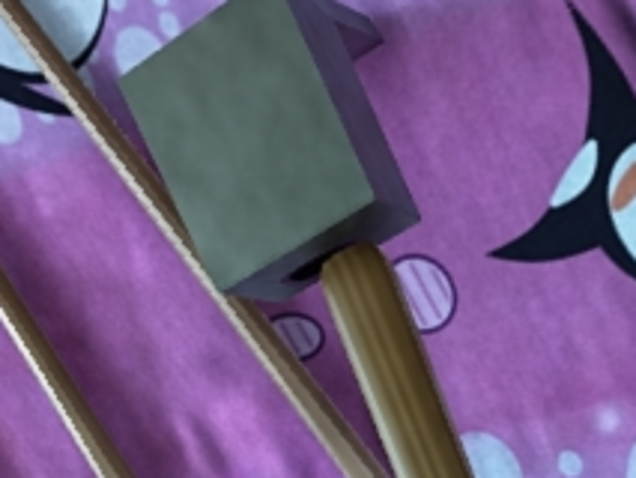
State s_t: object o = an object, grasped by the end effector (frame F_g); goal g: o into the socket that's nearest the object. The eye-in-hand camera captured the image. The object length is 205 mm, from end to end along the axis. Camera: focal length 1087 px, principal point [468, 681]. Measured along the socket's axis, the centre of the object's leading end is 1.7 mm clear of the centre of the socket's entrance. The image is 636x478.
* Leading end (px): [348, 253]
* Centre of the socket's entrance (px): [325, 261]
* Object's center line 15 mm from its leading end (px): [387, 352]
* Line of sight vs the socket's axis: 75°
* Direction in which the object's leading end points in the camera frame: [-0.37, -0.93, 0.00]
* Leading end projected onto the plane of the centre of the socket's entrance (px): [343, 242]
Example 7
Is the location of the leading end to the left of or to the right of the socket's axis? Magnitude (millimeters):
3.4 mm right
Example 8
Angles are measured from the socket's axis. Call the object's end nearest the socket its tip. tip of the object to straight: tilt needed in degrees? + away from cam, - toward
-8°
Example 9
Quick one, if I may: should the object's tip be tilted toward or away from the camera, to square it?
Toward
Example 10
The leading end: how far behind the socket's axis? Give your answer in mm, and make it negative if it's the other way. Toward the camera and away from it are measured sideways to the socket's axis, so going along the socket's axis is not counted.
-5.0
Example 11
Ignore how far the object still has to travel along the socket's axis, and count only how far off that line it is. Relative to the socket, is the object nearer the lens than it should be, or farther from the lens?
Nearer
